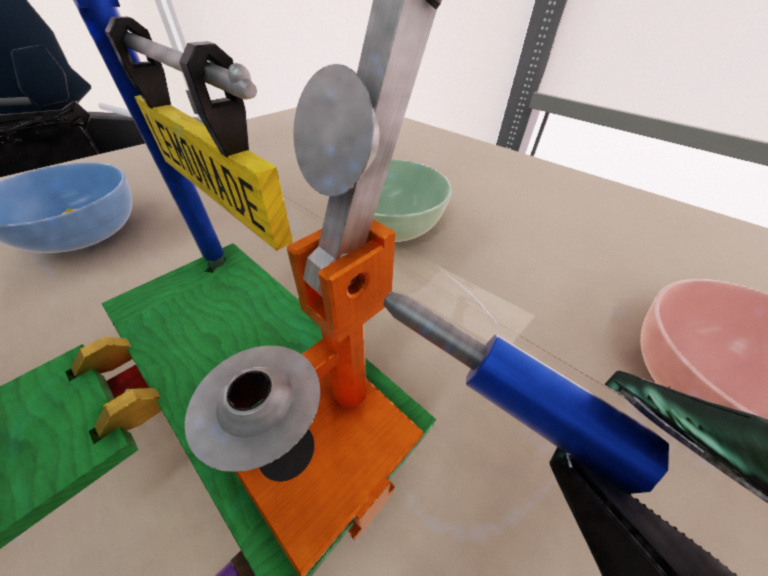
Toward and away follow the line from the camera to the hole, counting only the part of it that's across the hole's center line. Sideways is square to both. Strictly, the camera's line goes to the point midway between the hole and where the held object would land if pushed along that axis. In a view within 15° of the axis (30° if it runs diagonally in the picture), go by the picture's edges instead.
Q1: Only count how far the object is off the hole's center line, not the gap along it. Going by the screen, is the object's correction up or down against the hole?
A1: The correction is down on the screen.

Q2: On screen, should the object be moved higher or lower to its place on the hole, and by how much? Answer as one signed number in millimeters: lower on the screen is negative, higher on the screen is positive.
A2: -2 mm

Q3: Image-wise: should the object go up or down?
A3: Down

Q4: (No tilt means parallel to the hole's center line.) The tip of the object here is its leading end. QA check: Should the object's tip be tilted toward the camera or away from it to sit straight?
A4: The tip should be tilted 14° away from the camera.

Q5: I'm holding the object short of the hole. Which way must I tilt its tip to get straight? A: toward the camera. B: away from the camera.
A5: B

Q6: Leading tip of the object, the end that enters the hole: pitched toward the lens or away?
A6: Toward the lens

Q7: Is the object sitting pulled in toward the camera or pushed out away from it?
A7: Pulled in toward the camera, 6 mm.

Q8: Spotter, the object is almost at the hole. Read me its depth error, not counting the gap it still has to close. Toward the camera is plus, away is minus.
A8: +6 mm

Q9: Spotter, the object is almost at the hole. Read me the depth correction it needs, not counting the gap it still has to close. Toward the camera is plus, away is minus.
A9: -6 mm
